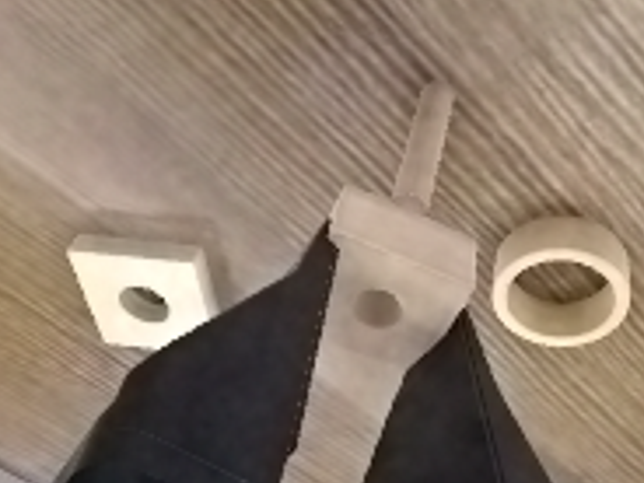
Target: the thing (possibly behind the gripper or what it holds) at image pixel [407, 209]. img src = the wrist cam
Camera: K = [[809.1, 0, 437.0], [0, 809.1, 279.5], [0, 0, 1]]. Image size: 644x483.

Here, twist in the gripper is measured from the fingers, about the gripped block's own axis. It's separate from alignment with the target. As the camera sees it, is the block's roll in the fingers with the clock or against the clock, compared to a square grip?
against the clock
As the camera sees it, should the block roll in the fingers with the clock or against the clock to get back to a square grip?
with the clock
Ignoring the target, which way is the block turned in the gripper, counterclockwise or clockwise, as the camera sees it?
It's turned counterclockwise in the gripper.
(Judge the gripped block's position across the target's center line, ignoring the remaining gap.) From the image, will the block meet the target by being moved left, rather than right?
No
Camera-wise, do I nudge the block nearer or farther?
nearer
